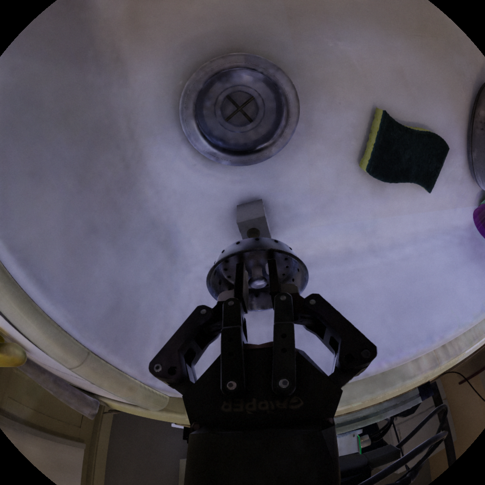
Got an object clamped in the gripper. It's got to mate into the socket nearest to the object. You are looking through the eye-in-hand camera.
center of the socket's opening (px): [253, 233]
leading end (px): [253, 236]
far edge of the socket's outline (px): [253, 239]
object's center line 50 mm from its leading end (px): [257, 274]
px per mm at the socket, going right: 1.0
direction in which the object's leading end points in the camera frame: [-0.01, -0.66, 0.75]
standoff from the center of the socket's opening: 1 mm
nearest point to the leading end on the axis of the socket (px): [253, 234]
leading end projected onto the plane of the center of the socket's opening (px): [253, 235]
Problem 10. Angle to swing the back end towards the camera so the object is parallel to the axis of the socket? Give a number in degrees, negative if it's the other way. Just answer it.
4
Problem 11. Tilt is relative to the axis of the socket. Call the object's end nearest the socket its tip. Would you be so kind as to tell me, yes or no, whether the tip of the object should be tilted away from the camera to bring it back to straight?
Yes
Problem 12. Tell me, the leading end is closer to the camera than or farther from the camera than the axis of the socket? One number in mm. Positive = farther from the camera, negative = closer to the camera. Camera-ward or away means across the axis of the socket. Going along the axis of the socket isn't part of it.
2
